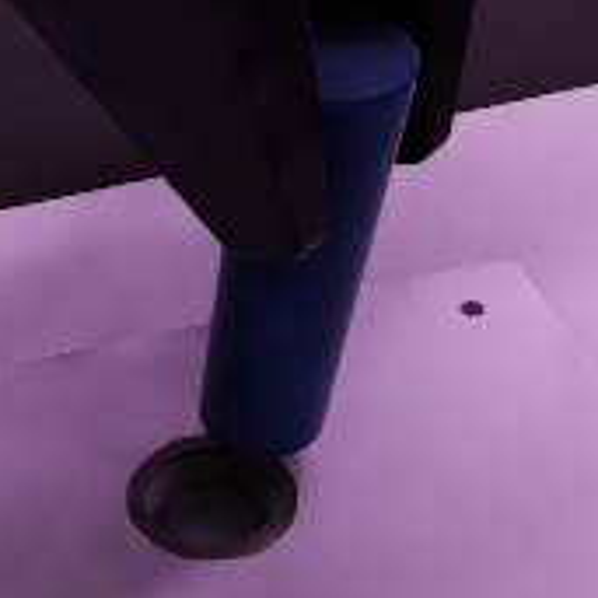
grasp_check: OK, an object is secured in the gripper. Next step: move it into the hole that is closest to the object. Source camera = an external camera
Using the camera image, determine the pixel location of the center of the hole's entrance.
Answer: (210, 495)
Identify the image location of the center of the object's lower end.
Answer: (260, 413)
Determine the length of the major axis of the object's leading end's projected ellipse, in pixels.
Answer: 127
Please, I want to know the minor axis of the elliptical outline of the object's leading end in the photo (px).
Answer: 93
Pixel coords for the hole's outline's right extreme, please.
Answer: (278, 498)
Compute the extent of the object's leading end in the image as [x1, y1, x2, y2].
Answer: [197, 368, 324, 461]
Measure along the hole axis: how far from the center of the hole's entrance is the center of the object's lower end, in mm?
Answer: 6.6 mm
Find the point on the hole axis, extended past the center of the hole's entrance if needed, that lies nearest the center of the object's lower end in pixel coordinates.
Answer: (212, 459)
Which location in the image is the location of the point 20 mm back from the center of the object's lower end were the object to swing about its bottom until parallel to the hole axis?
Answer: (272, 285)
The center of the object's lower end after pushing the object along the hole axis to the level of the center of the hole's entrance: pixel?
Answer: (257, 450)
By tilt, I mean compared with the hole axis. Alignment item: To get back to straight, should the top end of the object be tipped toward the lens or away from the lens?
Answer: The top end should be tipped 3° away from the lens.
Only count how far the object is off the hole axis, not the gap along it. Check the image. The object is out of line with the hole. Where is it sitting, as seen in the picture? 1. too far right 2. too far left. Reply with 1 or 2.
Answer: 1
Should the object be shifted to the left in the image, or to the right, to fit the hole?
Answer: It should be shifted to the left.
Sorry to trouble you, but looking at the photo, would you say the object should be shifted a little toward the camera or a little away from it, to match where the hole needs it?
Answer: toward
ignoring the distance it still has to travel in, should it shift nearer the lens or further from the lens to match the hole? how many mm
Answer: nearer the lens, 8.4 mm
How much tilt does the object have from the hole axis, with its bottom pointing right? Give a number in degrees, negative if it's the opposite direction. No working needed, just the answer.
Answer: -4
